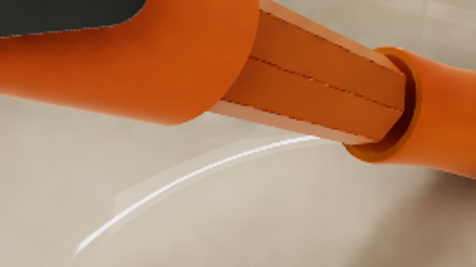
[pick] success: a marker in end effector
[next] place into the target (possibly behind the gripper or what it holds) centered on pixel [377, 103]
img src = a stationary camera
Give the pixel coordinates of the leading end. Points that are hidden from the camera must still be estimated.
(367, 99)
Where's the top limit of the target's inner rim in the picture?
(389, 53)
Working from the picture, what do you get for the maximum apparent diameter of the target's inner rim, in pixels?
102 px
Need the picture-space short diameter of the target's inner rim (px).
72 px
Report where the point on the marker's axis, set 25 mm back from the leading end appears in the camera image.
(209, 43)
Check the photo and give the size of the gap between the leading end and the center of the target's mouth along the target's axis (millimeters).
1.8 mm
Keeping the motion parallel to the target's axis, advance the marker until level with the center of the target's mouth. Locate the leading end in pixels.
(377, 101)
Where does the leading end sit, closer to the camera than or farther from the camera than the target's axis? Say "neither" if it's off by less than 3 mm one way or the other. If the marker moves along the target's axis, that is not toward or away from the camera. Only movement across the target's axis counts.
neither
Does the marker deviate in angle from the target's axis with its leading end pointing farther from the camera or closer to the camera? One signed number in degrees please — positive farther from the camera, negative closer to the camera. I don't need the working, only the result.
6
